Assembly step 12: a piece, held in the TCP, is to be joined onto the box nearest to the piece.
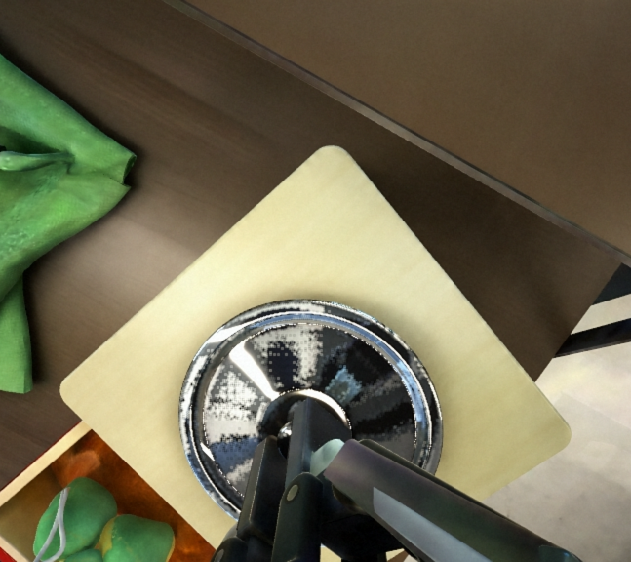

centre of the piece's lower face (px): [307, 426]
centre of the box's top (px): [308, 414]
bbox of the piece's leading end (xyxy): [180, 298, 441, 542]
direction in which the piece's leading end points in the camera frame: [0.12, -0.17, 0.98]
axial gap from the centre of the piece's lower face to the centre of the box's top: 9 mm
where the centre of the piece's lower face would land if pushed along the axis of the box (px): [309, 414]
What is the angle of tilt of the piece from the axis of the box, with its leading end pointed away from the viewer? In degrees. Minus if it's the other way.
+2.0
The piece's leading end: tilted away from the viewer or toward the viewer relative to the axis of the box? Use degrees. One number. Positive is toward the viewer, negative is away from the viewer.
-2.0
